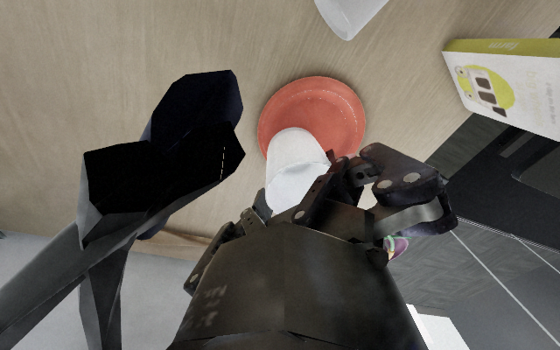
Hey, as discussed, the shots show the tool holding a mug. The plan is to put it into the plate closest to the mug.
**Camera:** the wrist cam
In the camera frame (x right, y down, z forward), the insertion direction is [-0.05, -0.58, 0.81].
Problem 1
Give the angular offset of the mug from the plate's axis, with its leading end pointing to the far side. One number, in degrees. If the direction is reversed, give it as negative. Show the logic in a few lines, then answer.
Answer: If it were straight, the mug would be seen about 29° from end-on
It's seen about 30° from end-on
Its back end leans 30 - 29 = 1° to the far side, so its leading end points to the near side
=> -1

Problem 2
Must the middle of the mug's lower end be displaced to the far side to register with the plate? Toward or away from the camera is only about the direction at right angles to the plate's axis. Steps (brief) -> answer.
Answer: Leading end at (292, 150), plate at (311, 138)
Gap along the axis ≈ 3.6 mm
Pushed straight in, it lands at (291, 149)
Its miss has a component of 4.4 px to the far side
Scale that way ≈ 0.69 px/mm
Offset = 4.4 / 0.69 = 6.4 mm
=> No

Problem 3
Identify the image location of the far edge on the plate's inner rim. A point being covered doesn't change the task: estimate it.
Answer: (321, 172)

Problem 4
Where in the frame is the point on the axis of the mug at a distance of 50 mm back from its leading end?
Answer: (297, 173)

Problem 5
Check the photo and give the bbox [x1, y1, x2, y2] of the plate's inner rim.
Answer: [267, 90, 356, 174]

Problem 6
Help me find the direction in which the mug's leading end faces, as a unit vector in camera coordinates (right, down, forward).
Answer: [-0.07, -0.59, 0.80]

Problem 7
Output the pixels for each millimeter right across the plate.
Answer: 0.8
